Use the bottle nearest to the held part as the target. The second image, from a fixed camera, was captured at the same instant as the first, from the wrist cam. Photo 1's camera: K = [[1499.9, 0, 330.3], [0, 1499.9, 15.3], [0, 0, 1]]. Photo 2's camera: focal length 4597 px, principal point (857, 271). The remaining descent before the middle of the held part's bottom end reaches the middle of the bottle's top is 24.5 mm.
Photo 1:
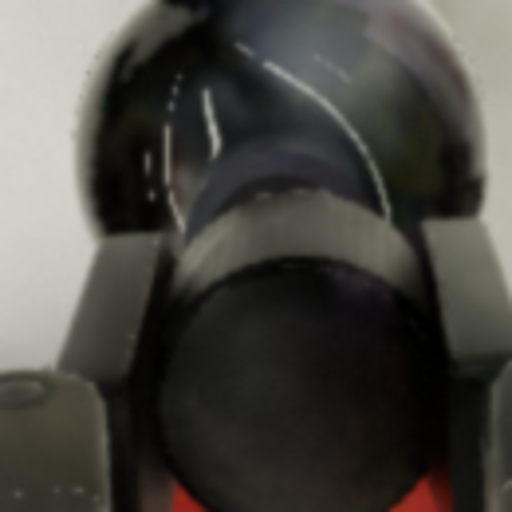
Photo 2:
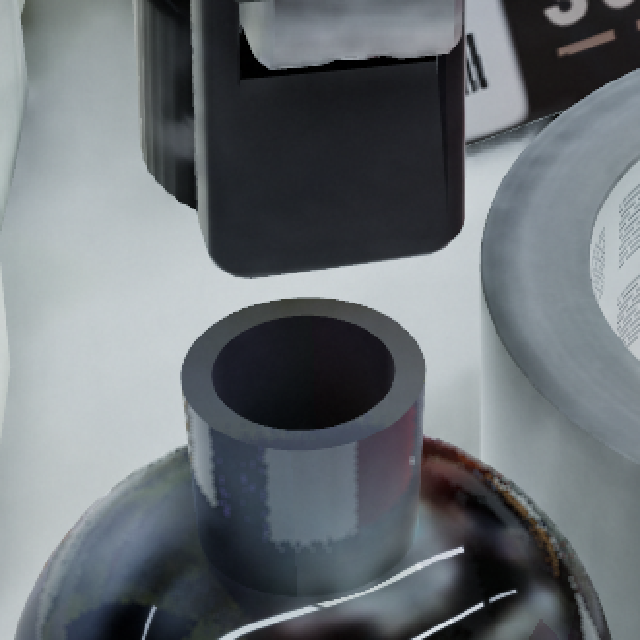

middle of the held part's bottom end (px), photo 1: (299, 320)
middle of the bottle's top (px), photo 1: (280, 243)
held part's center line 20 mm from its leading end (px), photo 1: (301, 400)
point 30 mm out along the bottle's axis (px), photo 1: (279, 339)
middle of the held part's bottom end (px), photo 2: (293, 139)
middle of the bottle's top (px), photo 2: (303, 371)
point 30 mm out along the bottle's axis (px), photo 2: (292, 101)
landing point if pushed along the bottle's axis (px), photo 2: (302, 357)
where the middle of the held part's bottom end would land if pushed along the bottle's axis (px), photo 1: (297, 245)
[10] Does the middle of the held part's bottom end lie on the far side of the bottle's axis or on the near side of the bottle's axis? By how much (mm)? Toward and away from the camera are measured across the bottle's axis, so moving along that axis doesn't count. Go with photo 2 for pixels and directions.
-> far side, 2 mm
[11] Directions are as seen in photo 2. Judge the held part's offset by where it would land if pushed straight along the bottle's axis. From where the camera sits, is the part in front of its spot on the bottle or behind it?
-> behind
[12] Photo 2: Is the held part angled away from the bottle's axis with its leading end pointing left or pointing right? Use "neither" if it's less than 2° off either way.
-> neither
